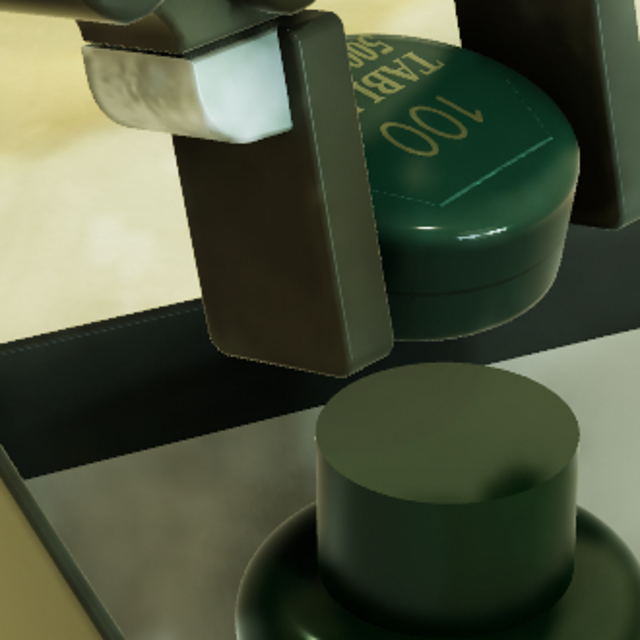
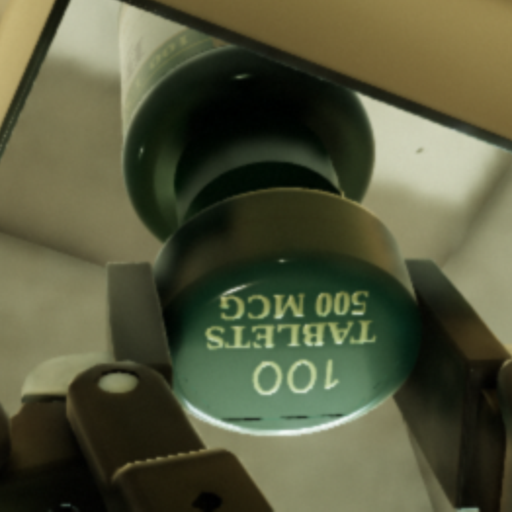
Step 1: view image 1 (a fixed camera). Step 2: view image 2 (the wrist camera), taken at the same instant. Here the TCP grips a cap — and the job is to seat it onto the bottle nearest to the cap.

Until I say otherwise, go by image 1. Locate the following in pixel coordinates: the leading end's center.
(387, 237)
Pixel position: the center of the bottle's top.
(447, 430)
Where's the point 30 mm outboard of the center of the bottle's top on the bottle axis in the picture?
(450, 201)
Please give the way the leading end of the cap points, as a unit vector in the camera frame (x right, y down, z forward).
[-0.15, 0.75, 0.64]
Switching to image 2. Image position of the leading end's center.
(275, 280)
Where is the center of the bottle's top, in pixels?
(265, 235)
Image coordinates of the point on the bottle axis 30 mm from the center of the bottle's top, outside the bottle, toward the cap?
(291, 345)
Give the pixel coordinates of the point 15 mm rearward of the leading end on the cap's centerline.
(287, 355)
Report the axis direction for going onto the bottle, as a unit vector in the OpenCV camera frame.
[-0.04, -0.47, 0.88]
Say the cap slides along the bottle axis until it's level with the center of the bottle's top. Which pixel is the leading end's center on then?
(256, 199)
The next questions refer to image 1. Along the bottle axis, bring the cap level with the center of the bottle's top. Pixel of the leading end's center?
(387, 414)
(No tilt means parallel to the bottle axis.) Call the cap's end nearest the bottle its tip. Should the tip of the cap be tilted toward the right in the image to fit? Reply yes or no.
yes
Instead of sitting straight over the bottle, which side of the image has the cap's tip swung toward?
Left
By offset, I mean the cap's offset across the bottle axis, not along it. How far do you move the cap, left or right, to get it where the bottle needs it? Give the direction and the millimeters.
7.0 mm right
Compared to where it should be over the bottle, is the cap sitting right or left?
left
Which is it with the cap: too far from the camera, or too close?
Too far from the camera, 3.5 mm.
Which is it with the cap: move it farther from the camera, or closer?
Move it closer to the camera, 3.5 mm.
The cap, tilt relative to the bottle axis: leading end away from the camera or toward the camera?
Away
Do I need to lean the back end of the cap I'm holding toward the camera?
No.
